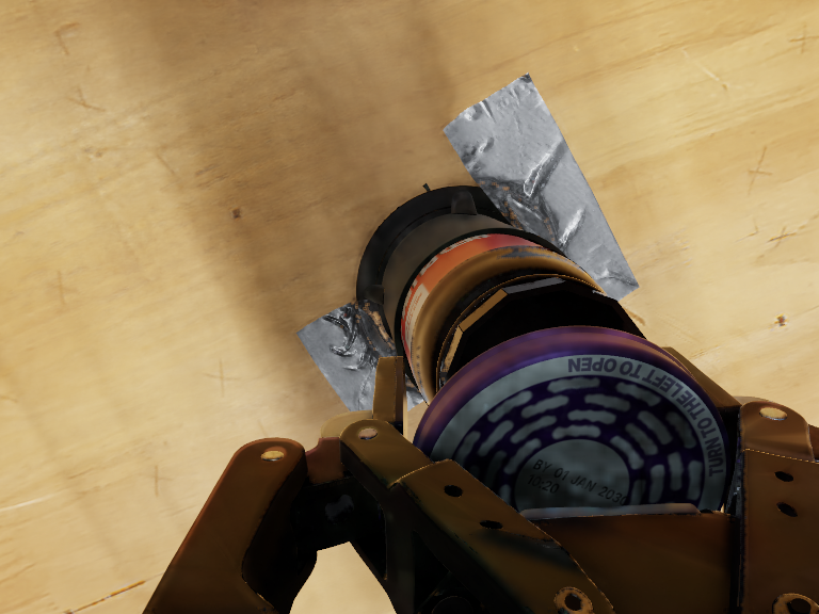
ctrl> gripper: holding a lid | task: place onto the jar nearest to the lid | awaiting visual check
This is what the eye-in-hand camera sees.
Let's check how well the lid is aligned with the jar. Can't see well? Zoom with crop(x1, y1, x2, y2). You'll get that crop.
crop(270, 134, 750, 614)
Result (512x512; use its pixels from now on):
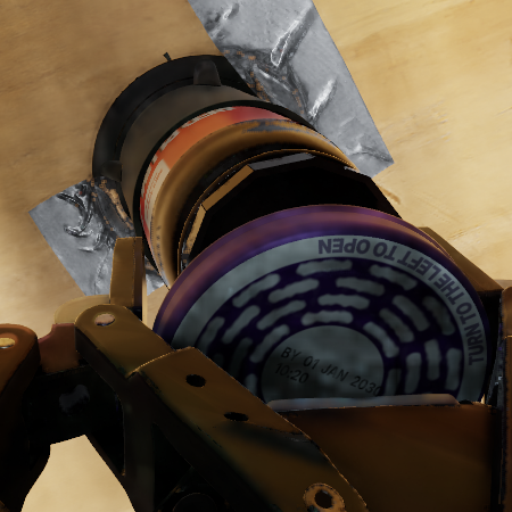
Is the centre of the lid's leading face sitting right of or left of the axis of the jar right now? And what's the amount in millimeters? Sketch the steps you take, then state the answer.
Leading end at (311, 354), jar at (299, 271)
Gap along the axis ≈ 34.7 mm
Pushed straight on, it lands at (263, 287)
Its miss has a component of 35.4 px left
Scale that way ≈ 3.72 px/mm
Offset = 35.4 / 3.72 = 9.5 mm
=> left, 9.5 mm
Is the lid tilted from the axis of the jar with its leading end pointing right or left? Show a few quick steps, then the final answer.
Leading end at (311, 354)
10 mm back along its center line: (326, 386)
If it were straight, that would be at (330, 381)
The difference has a component of 3.5 px left
At about 5.11 px/mm, that's 3.5 / 5.11 = 0.7 mm
Its tail end leans asin(0.7 / 10) = 4° that way, so its leading end points right
=> right
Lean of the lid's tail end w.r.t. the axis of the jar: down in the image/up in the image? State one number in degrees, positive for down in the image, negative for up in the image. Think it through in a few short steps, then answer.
Leading end at (311, 354)
10 mm back along its center line: (326, 386)
If it were straight, that would be at (330, 381)
The difference has a component of 5.2 px down in the image
At about 4.74 px/mm, that's 5.2 / 4.74 = 1.1 mm
Its tail end leans asin(1.1 / 10) = 6° that way, so its leading end points up in the image
=> 6
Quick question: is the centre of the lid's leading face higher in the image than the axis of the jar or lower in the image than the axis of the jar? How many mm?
lower, 4.2 mm
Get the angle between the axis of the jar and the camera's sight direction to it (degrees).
29°
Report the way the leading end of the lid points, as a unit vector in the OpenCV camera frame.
[-0.03, -0.33, 0.94]
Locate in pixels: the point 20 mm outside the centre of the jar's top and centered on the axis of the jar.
(329, 303)
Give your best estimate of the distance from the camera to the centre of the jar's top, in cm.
16.2 cm
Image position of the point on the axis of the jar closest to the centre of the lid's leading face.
(357, 333)
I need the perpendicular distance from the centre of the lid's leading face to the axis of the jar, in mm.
10.4 mm
